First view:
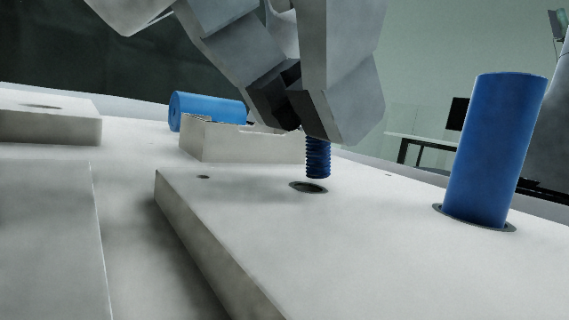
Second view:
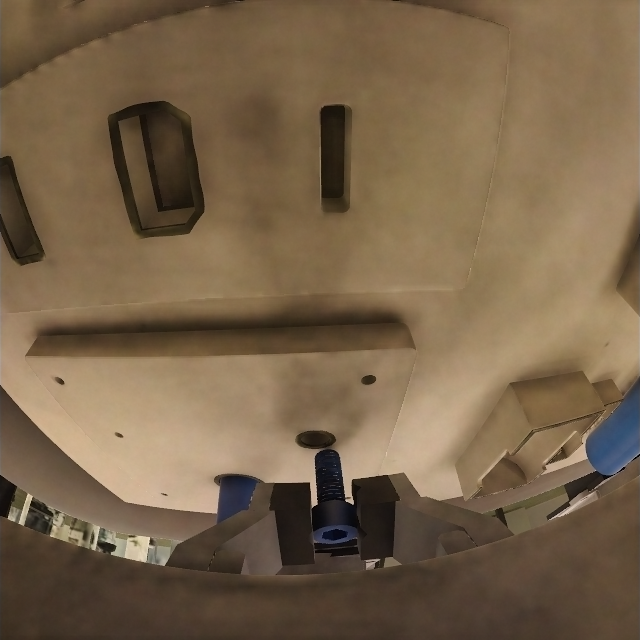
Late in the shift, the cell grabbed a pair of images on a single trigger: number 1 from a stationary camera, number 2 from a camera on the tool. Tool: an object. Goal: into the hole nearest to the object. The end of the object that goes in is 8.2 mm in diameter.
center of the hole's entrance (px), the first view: (308, 187)
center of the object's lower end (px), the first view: (318, 174)
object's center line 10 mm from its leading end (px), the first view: (318, 145)
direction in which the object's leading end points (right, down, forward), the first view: [0.03, 0.96, 0.28]
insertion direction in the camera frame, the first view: [-0.16, 0.97, 0.17]
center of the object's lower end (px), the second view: (327, 457)
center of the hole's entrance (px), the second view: (315, 440)
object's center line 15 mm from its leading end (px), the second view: (331, 496)
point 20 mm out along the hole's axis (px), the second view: (318, 501)
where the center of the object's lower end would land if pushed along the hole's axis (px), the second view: (326, 449)
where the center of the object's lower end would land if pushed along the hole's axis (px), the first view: (316, 183)
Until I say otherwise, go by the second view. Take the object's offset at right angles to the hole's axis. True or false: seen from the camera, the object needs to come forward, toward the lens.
True
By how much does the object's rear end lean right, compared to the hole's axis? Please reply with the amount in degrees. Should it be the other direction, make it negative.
+1
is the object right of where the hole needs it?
yes
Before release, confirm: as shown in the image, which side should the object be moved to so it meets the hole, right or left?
Left
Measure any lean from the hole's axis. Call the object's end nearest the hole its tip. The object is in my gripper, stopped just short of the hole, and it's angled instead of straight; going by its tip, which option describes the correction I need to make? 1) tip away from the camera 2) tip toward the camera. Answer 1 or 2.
2
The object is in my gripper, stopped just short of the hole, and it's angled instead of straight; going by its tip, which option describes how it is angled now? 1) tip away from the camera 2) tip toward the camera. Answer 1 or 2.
1
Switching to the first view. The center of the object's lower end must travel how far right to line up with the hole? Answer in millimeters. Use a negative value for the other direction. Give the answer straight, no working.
-2.4
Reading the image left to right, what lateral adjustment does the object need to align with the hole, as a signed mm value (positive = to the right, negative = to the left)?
-2.4 mm
